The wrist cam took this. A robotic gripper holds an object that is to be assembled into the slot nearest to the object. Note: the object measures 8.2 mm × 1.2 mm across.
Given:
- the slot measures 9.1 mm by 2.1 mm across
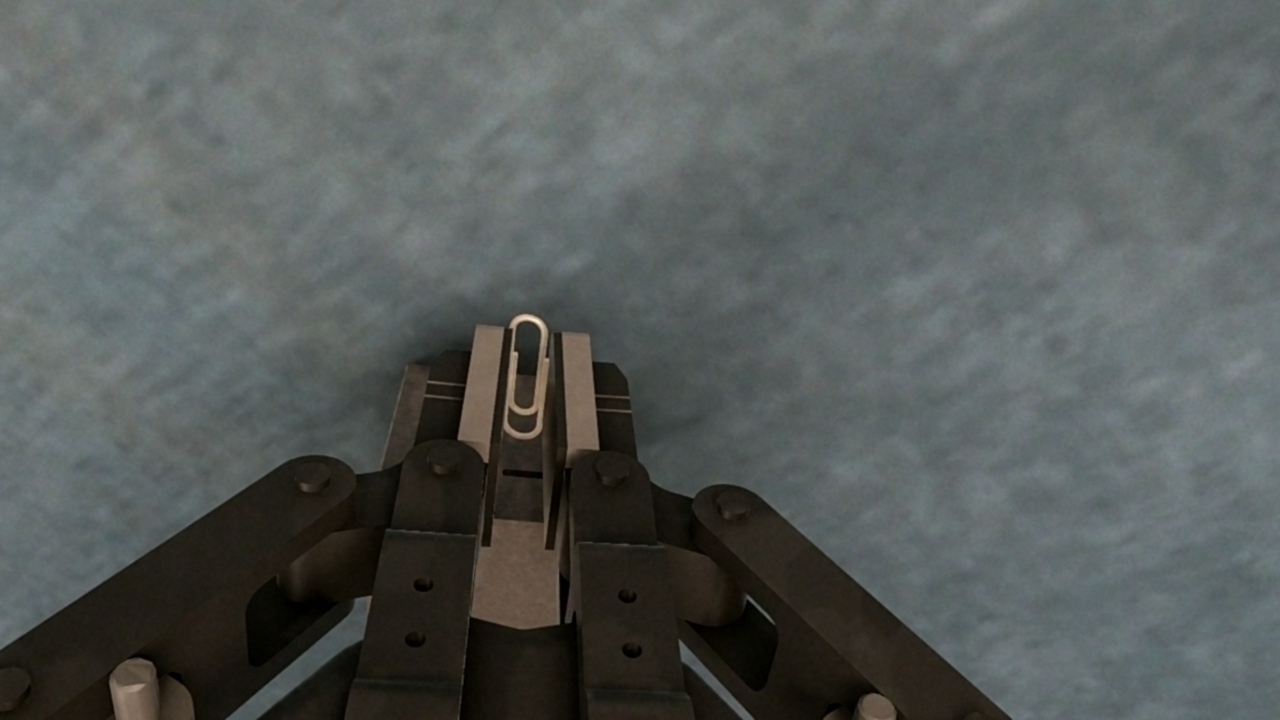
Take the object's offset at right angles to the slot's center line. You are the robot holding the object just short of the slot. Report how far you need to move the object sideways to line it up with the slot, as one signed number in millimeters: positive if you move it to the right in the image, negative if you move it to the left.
+1.7 mm

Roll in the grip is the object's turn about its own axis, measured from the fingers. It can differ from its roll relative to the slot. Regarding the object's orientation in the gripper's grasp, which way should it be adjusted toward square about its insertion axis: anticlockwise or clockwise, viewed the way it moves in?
Anticlockwise

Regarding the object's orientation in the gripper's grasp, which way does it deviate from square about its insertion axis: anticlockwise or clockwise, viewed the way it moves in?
Clockwise

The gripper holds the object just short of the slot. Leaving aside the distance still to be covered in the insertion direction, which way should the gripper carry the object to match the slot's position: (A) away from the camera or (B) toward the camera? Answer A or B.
B

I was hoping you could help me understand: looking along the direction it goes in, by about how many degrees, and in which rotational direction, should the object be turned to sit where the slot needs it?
10° counterclockwise

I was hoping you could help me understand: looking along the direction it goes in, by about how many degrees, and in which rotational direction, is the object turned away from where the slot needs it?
10° clockwise
